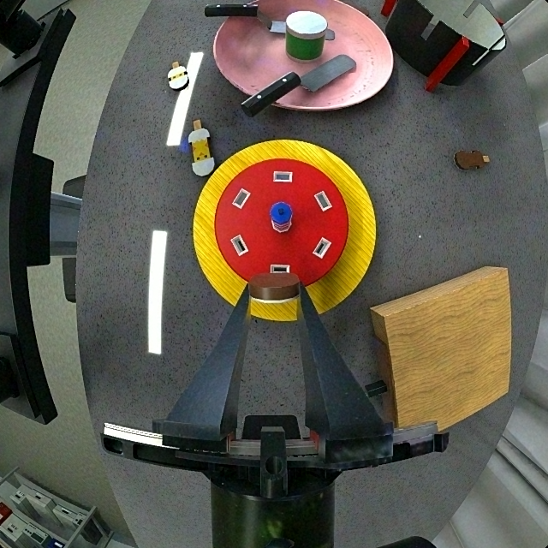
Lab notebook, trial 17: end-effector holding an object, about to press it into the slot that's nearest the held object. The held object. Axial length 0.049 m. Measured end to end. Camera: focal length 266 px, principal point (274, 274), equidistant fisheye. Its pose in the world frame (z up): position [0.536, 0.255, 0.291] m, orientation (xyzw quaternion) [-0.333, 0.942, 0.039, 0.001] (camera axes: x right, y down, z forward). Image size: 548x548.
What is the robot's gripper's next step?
Swing the object's rear end 8.1° toward the top of the picture, pivoting on its leading end. Turn it 3.1° clockwise, as seen from its rear end. Shift the object 2.1 mm right. Then guide it straight in.
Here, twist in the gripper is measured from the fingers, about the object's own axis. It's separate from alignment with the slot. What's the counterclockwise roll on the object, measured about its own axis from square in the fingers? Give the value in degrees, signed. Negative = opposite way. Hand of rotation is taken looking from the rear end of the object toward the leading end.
+2.5
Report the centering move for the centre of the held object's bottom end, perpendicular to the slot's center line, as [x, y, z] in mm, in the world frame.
[-1.3, -1.7, 0.0]
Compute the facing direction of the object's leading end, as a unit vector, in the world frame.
[0.07, -0.12, -0.99]
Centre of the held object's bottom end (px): (276, 273)
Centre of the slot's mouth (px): (280, 270)
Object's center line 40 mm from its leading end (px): (273, 290)
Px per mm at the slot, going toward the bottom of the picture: 1.3
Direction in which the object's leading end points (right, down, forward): [0.04, -0.21, 0.98]
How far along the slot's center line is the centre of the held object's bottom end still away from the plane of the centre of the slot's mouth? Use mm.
Hard to tell from nearly end-on: about 21 to 42 mm. A side view would help.
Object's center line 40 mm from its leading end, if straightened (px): (275, 279)
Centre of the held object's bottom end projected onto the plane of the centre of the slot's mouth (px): (277, 271)
